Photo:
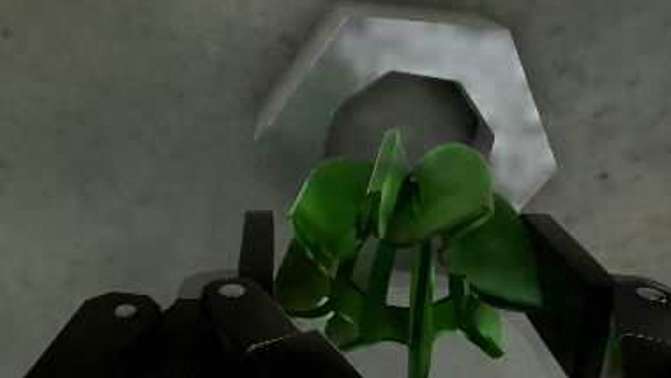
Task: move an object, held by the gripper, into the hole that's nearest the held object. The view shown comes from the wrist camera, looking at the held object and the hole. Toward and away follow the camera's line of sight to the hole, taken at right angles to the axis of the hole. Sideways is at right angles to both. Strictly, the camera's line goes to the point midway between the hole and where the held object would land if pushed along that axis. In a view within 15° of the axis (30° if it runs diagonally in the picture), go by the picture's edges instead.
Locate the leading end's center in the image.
(412, 179)

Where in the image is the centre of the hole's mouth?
(405, 155)

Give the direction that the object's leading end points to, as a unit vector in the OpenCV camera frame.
[0.27, -0.53, 0.80]

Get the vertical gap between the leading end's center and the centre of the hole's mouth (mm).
12.9

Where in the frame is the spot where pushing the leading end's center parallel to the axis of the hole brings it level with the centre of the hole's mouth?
(405, 163)

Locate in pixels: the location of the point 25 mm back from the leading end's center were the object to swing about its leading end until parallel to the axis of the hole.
(431, 216)

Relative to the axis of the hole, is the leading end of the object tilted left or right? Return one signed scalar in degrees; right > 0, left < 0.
18.1

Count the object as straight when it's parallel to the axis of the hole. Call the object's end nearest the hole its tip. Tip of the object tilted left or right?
Right

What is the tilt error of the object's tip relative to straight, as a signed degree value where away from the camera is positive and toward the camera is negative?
-5.1°

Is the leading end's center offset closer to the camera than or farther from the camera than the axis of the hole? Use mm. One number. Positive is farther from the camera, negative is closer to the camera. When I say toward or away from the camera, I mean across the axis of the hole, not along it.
2.2

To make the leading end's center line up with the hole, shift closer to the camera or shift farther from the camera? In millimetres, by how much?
2.2 mm closer

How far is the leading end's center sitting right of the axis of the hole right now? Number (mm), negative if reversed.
-1.1

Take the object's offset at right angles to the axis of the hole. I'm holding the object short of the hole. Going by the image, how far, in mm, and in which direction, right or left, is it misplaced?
1.1 mm, left
